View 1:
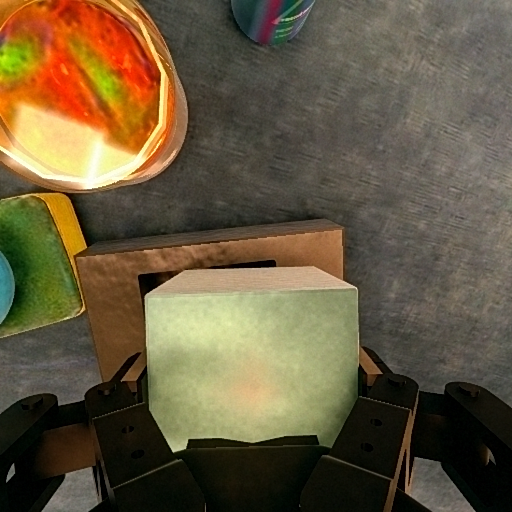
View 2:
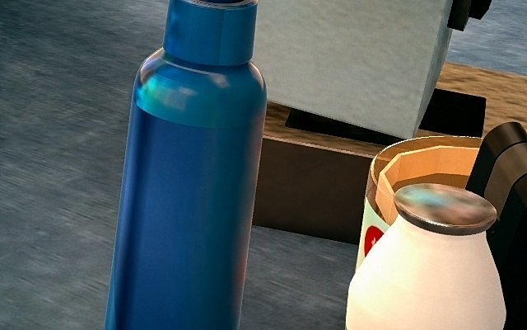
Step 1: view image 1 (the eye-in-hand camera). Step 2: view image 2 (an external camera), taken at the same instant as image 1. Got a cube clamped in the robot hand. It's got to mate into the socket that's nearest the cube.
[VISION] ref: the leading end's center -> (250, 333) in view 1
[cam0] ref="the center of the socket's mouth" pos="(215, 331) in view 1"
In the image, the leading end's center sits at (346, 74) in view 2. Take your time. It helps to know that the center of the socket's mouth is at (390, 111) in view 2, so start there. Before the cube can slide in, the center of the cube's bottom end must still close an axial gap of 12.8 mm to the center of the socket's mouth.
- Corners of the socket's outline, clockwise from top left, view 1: (135, 274), (275, 259), (284, 380), (158, 397)
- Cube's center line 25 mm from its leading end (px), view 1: (251, 349)
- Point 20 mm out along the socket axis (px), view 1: (214, 348)
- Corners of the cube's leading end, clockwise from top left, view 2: (285, 13), (446, 57), (414, 143), (238, 94)
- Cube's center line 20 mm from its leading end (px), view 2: (355, 32)
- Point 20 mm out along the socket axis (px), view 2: (398, 65)
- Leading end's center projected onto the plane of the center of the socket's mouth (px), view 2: (341, 104)
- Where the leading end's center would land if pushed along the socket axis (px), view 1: (249, 323)
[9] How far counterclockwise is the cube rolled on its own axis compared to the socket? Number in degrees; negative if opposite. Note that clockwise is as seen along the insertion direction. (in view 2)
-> -4
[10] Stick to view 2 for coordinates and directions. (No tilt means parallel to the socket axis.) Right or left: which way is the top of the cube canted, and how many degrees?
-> Right, 3 degrees
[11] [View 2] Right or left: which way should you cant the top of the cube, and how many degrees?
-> Left, 3 degrees
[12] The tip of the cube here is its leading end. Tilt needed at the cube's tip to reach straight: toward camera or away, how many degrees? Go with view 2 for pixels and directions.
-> Toward, 12°
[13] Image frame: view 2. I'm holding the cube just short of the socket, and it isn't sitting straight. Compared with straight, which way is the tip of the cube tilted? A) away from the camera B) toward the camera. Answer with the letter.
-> A
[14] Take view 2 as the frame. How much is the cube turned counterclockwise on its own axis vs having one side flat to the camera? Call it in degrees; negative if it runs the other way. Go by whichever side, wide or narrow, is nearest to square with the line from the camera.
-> -7
